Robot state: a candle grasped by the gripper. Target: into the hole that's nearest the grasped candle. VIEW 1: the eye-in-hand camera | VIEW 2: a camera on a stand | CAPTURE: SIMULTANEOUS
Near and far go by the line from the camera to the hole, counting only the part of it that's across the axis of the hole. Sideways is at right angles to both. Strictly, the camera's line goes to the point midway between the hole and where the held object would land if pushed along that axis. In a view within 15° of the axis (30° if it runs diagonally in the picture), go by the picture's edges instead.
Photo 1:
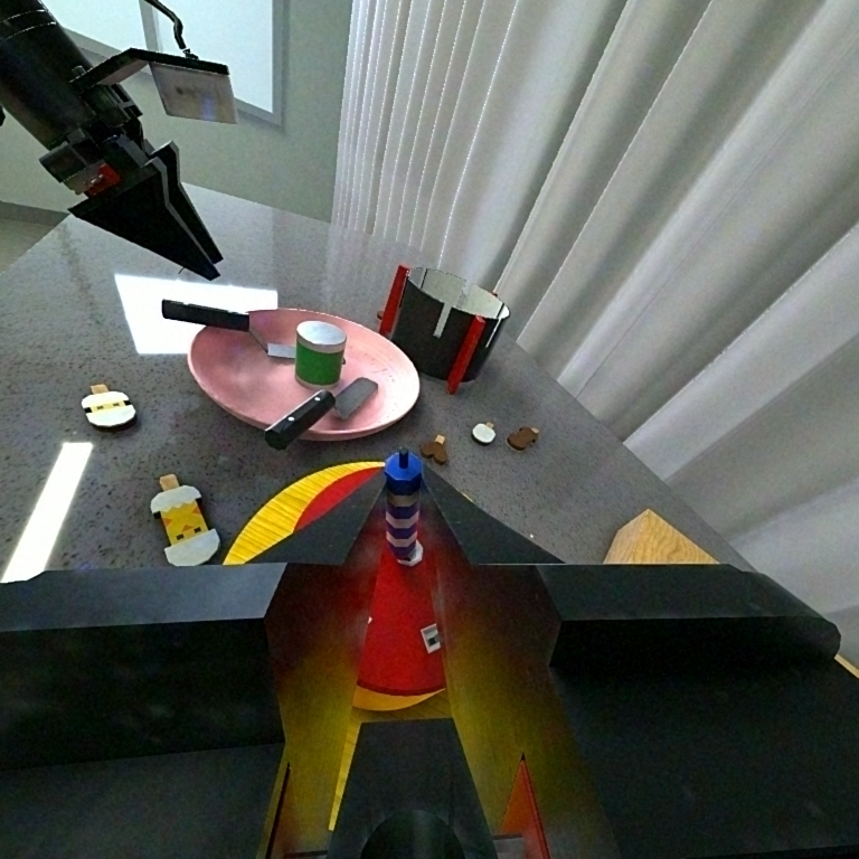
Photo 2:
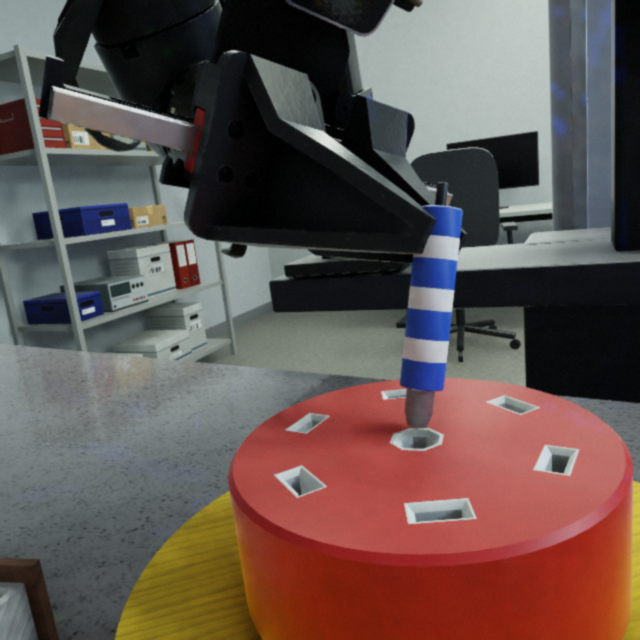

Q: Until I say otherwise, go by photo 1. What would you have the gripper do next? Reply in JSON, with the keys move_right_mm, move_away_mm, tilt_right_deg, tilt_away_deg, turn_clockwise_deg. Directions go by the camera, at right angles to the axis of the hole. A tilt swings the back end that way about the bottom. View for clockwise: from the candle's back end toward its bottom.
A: {"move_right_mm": 1.7, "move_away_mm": 4.6, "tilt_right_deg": 13, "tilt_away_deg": 7, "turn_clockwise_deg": 0}
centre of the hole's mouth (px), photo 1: (408, 550)
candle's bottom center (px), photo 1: (401, 554)
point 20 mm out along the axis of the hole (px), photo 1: (420, 528)
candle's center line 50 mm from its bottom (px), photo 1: (403, 486)
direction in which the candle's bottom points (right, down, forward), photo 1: [-0.07, 0.74, 0.67]
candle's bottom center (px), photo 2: (417, 425)
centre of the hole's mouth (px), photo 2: (416, 438)
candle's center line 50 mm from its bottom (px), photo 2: (435, 248)
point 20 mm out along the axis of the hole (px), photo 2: (411, 369)
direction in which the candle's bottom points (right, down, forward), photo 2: [-0.09, 0.99, 0.06]
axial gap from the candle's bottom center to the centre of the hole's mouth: 1.7 mm
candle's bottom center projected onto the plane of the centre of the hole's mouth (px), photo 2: (417, 431)
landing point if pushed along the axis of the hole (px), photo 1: (400, 556)
